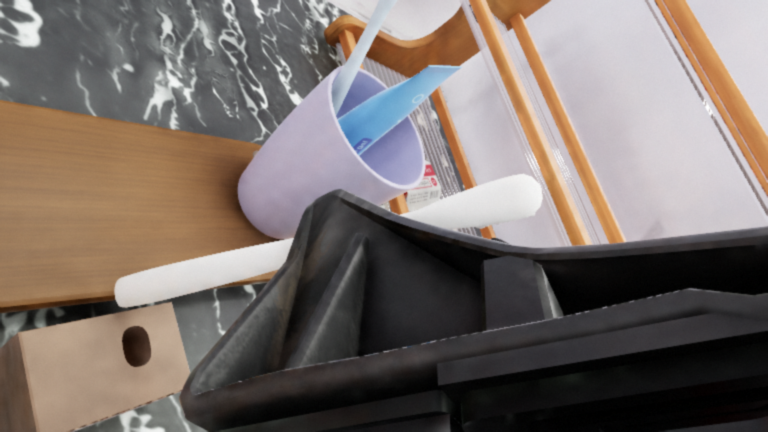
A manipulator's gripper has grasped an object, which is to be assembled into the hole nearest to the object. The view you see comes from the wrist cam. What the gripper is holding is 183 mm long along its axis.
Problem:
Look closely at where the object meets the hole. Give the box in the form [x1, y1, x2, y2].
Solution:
[10, 170, 250, 410]
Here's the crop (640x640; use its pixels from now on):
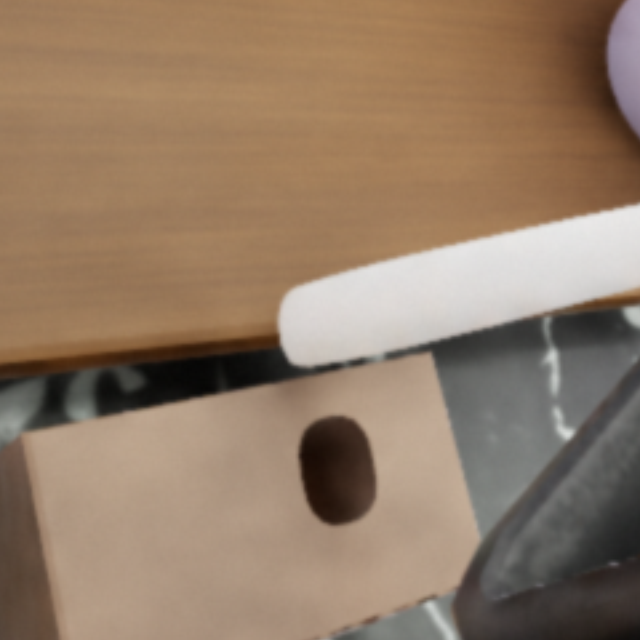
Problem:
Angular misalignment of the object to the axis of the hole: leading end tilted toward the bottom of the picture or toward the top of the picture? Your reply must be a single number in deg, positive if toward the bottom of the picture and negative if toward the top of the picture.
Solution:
-4
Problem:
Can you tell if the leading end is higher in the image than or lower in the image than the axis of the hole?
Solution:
higher
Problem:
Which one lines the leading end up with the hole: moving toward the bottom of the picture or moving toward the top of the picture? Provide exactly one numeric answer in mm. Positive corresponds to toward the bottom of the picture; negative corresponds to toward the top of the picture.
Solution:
+19.0
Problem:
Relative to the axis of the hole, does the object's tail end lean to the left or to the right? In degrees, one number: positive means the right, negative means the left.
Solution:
+14
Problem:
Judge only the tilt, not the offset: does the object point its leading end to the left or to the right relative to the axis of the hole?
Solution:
left
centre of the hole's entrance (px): [338, 469]
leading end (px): [286, 330]
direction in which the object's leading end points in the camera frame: [-0.87, 0.22, 0.45]
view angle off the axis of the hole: 25°
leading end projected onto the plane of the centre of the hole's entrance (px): [282, 333]
